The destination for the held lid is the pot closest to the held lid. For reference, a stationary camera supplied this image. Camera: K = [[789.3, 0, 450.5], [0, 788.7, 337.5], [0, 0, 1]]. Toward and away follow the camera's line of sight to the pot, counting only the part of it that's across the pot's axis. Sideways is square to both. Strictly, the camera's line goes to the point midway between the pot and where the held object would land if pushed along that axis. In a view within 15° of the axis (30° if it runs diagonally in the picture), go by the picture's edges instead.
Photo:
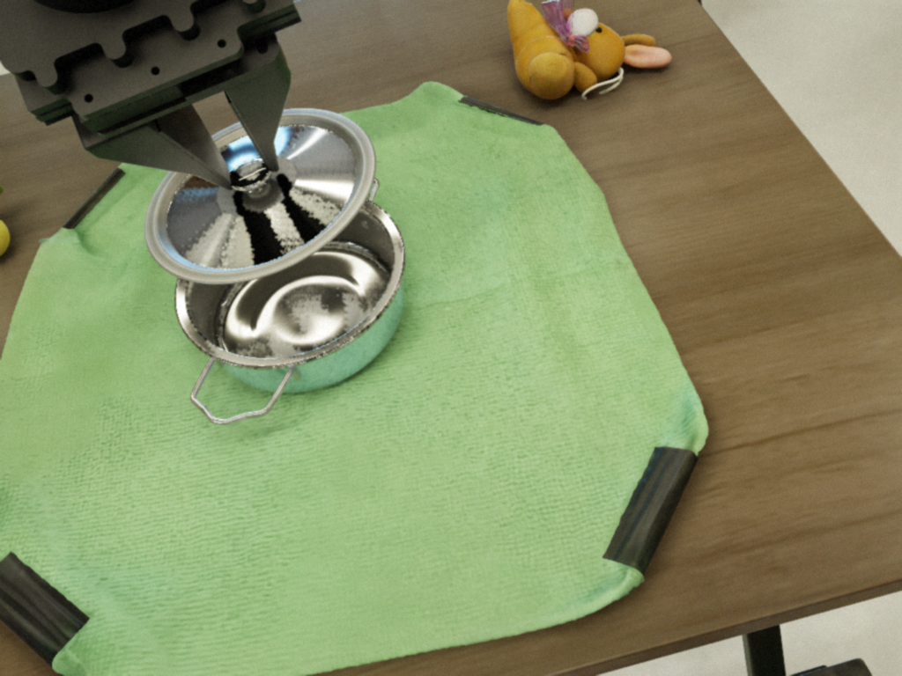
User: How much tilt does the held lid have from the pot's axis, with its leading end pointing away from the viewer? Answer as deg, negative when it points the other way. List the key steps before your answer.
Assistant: If it were straight, the held lid would be seen about 51° from end-on
It's seen about 53° from end-on
Its top leans 53 - 51 = 2° away from the viewer, so its leading end points toward the viewer
Answer: -2

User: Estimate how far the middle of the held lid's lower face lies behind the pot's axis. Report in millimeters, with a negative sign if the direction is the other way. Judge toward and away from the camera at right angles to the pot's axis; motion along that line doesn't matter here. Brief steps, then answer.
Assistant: Leading end at [260, 193], pot at [288, 269]
Gap along the axis ≈ 30.1 mm
Pushed straight on, it lands at [283, 243]
Its miss has a component of 26.0 px away from the viewer
Scale that way ≈ 1.64 px/mm
Offset = 26.0 / 1.64 = 15.9 mm
Answer: 15.9
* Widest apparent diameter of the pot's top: 240 px
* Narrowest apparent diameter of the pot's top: 169 px
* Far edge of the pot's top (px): [257, 198]
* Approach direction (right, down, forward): [0.13, 0.59, 0.80]
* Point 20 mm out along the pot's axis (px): [274, 237]
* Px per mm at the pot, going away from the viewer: 1.7
